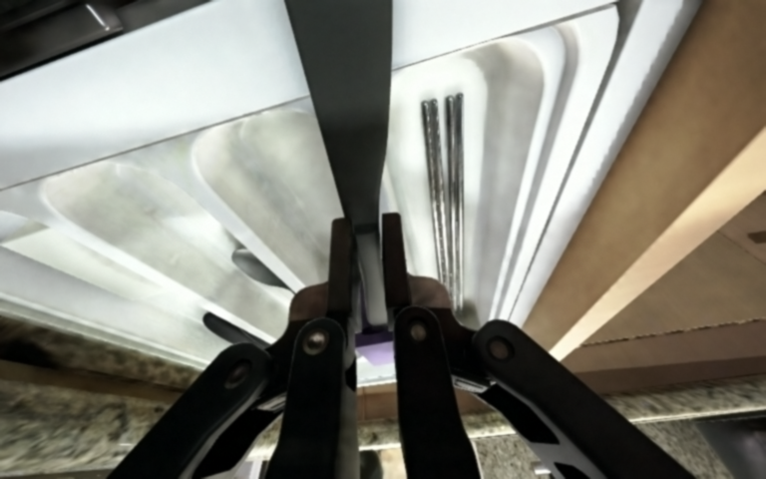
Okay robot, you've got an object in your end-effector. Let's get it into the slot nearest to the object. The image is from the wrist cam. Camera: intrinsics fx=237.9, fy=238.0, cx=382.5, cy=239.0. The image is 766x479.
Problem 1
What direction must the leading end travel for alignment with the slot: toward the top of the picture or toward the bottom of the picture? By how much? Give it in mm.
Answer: Down, 3 mm
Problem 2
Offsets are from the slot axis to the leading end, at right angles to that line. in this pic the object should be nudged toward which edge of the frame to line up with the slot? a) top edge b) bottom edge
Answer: b
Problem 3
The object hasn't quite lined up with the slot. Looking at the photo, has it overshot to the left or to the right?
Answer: It has overshot to the right.
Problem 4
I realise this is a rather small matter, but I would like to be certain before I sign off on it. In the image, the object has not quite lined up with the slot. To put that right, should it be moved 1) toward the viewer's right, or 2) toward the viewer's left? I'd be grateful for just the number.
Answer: 2
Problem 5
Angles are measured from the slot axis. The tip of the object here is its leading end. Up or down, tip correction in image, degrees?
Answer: Down 3°
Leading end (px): [382, 324]
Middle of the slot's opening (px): [373, 329]
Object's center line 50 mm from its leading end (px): [378, 296]
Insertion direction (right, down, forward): [0.24, 0.63, 0.74]
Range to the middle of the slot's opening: 19.4 cm
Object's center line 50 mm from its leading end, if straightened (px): [362, 294]
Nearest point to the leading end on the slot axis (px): [373, 329]
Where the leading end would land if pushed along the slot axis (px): [383, 325]
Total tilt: 12°
